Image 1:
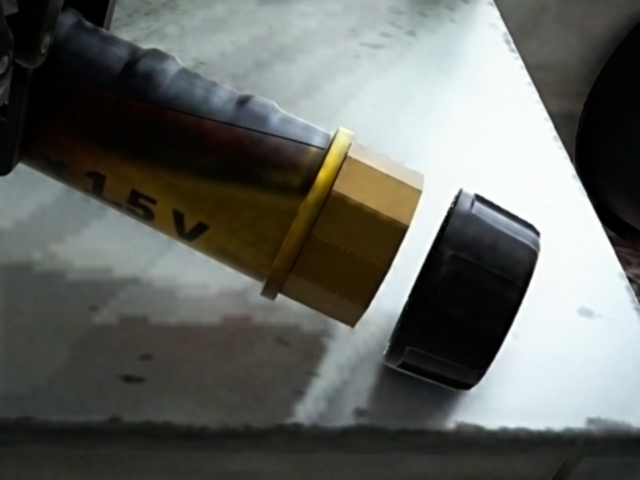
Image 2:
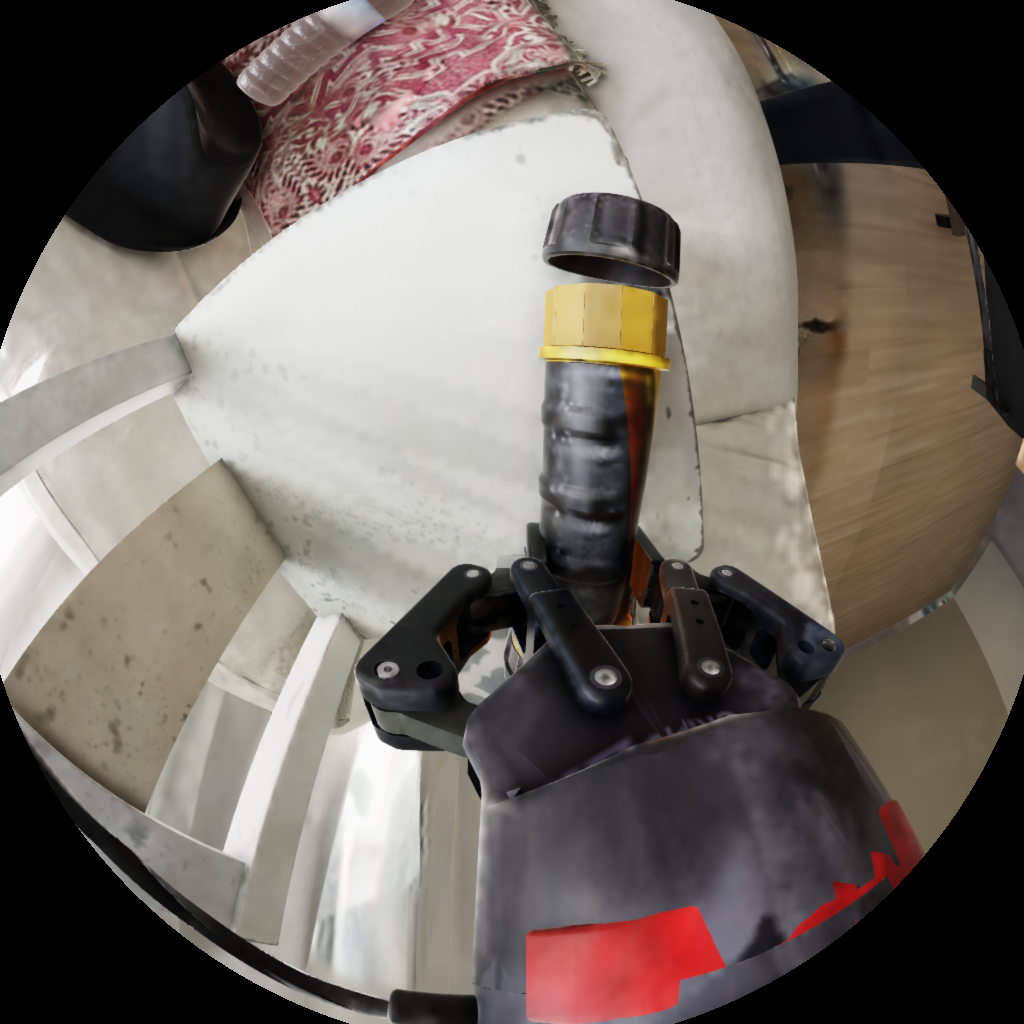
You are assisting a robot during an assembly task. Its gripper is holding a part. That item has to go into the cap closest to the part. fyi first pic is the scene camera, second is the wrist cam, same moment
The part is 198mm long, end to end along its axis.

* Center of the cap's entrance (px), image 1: [420, 273]
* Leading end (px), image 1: [386, 252]
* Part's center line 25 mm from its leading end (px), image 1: [302, 212]
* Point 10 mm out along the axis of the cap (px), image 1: [386, 258]
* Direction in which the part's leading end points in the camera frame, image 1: [0.90, 0.43, 0.05]
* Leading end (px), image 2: [607, 297]
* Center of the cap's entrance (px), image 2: [609, 271]
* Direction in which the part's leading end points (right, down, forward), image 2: [0.03, -0.92, -0.38]
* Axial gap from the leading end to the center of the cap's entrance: 11 mm
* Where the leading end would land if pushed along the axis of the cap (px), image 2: [611, 270]
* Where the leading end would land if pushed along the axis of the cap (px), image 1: [422, 268]
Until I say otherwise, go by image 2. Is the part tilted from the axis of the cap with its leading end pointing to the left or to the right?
Left
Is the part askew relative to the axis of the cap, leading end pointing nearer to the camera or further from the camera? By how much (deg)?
5.1° further
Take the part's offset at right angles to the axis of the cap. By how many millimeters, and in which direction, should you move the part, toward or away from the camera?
2 mm away from the camera
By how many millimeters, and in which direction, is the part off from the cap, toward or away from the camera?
2 mm toward the camera
